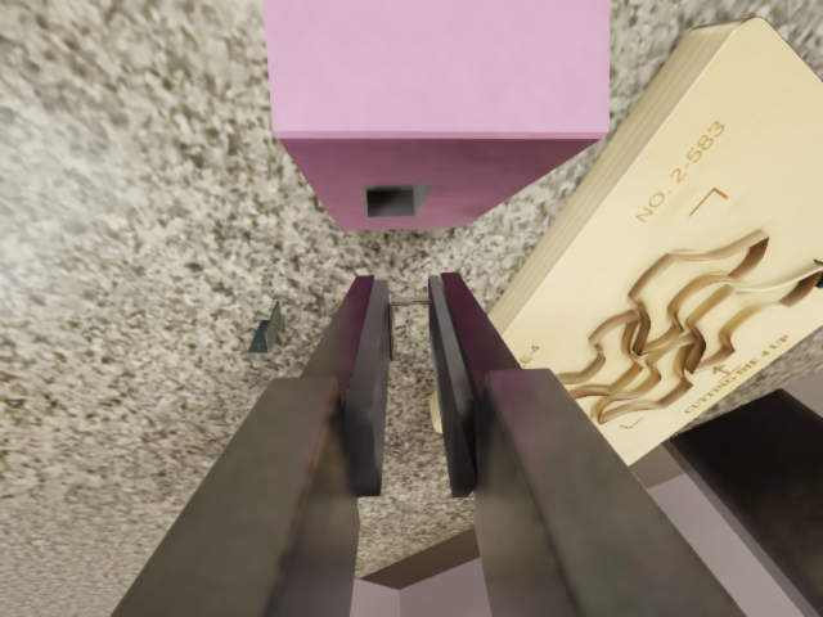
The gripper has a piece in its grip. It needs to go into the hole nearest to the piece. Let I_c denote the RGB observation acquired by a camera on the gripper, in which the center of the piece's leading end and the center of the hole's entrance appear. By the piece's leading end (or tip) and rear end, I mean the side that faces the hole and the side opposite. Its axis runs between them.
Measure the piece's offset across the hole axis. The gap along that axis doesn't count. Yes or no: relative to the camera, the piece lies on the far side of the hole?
No
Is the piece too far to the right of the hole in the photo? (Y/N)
Y
